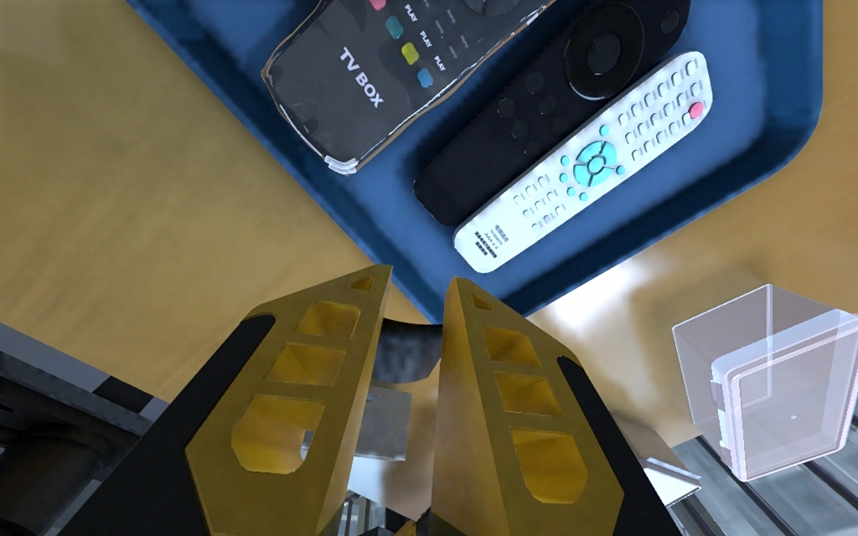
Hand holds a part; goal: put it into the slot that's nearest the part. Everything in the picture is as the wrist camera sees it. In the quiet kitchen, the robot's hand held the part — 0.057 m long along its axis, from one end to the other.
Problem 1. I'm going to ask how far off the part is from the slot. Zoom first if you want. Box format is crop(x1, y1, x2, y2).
crop(260, 260, 490, 490)
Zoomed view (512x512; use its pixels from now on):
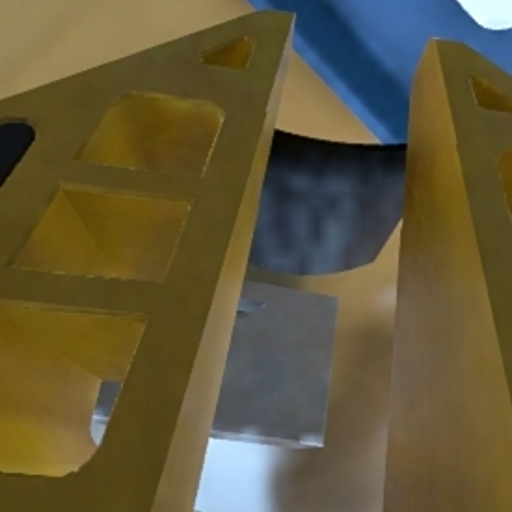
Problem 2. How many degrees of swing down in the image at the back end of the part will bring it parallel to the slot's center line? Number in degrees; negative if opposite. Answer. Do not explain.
+2
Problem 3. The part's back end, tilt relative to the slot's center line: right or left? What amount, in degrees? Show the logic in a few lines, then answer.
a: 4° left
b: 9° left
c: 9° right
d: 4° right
Leading end at [290, 259]
50 mm back along its center line: [319, 161]
If it were straight, that would be at [368, 177]
The difference has a component of 49.0 px left
At about 6.22 px/mm, that's 49.0 / 6.22 = 7.9 mm
Its back end leans asin(7.9 / 50) = 9° that way, so its leading end points right
Answer: b
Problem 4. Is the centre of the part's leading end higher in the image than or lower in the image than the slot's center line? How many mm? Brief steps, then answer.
Leading end at [290, 259], slot at [211, 304]
Gap along the axis ≈ 102.9 mm
Pushed straight in, it lands at [217, 336]
Its miss has a component of 32.3 px down in the image
Scale that way ≈ 3.2 px/mm
Offset = 32.3 / 3.2 = 10.1 mm
Answer: lower, 10.1 mm
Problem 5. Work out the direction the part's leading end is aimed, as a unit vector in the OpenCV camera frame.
[-0.19, 0.60, 0.78]
